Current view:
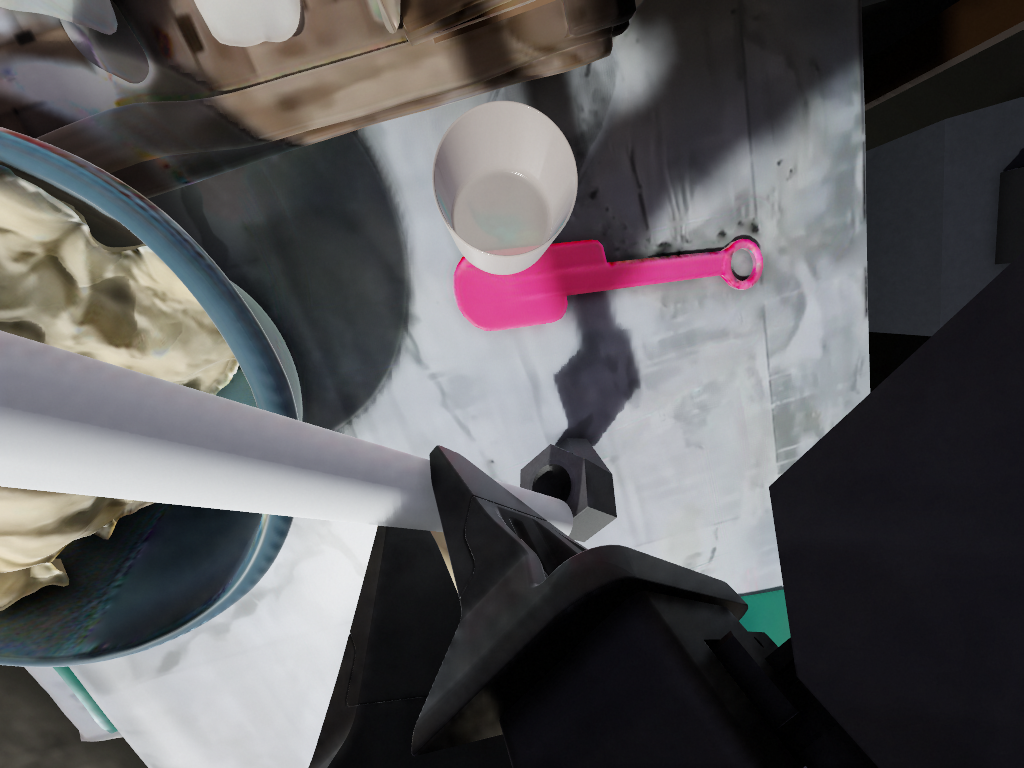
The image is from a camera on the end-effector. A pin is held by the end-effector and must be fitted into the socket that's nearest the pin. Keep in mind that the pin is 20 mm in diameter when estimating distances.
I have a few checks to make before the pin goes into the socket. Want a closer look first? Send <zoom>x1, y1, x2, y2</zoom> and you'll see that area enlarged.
<zoom>450, 430, 640, 620</zoom>
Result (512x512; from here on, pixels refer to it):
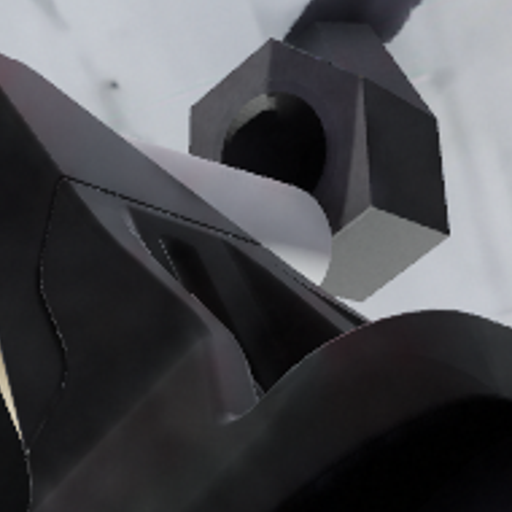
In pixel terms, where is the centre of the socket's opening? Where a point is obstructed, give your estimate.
(272, 152)
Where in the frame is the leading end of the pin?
(281, 243)
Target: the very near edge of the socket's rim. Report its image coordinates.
(324, 167)
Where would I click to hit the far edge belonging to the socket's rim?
(224, 137)
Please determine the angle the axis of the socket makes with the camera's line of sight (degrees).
33°
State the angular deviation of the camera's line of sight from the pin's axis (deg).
29°
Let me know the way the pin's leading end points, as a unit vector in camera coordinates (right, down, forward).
[0.58, 0.39, 0.72]
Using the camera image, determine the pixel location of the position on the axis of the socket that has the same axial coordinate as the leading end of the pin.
(263, 148)
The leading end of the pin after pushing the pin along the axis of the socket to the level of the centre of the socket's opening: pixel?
(290, 246)
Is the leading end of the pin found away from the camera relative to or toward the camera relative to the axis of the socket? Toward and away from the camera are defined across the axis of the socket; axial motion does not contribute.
Toward
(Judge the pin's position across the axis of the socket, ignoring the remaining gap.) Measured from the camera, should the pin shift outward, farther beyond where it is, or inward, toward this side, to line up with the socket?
Outward
